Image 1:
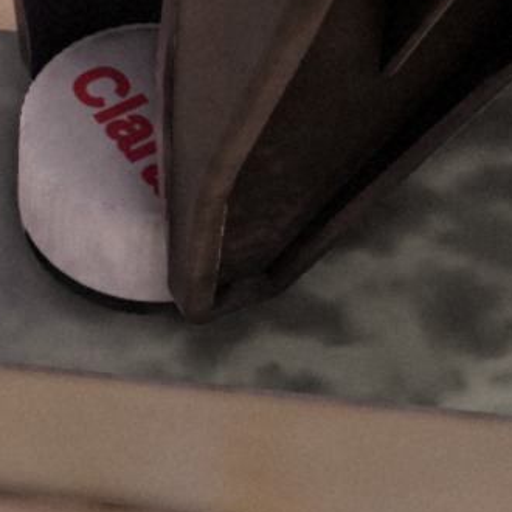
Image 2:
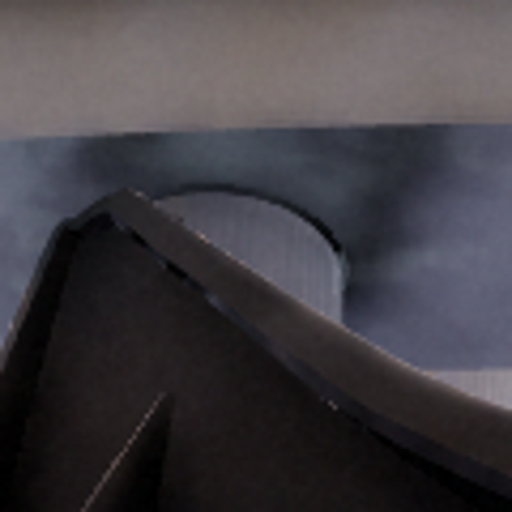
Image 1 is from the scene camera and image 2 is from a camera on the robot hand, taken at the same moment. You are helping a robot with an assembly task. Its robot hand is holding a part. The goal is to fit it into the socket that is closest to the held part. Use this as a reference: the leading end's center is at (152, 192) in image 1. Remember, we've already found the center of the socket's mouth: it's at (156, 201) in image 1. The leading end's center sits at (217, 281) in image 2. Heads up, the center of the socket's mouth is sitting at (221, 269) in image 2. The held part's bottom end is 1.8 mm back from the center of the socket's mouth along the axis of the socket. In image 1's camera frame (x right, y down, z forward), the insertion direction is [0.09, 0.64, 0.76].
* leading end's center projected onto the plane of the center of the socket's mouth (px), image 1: (153, 202)
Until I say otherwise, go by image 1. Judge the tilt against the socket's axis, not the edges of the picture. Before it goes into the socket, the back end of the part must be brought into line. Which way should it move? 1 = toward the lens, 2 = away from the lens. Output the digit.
1
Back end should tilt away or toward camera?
toward
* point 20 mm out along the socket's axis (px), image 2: (203, 409)
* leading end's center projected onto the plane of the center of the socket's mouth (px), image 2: (218, 270)
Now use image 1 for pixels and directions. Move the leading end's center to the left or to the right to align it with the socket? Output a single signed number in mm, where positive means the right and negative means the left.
0.4
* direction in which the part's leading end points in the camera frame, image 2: [0.03, -0.74, 0.67]
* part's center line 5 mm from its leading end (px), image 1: (154, 164)
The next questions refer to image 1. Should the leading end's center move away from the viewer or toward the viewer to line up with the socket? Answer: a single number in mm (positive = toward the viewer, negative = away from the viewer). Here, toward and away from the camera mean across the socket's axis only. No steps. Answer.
-0.1
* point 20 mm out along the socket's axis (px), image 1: (153, 90)
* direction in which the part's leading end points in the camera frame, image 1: [0.03, 0.67, 0.74]
